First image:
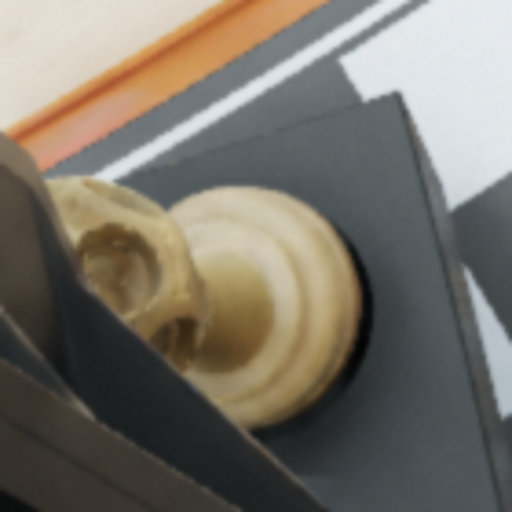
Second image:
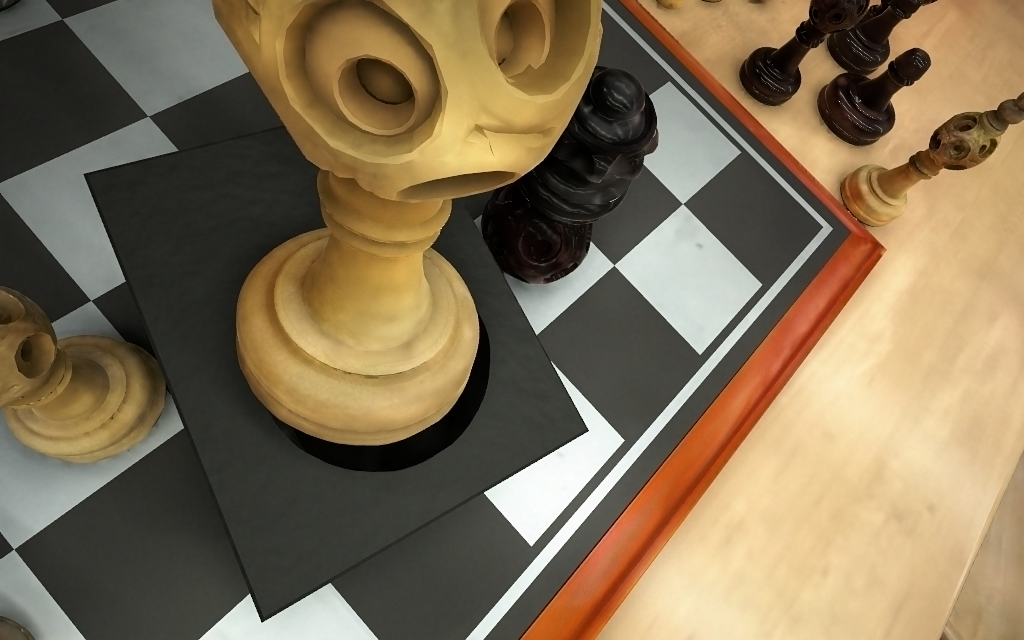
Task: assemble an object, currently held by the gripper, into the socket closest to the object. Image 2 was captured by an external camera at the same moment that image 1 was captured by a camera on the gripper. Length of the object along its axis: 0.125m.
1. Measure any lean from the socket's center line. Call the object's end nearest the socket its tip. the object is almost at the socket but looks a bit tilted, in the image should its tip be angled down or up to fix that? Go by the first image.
its tip should be angled down.
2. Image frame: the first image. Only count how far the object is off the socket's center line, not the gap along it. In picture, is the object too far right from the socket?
Yes
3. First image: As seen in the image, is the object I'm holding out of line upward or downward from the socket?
downward
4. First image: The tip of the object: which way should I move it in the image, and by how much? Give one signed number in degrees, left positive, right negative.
11°
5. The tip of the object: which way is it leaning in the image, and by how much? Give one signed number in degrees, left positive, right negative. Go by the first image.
-11°
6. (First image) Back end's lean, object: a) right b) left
b
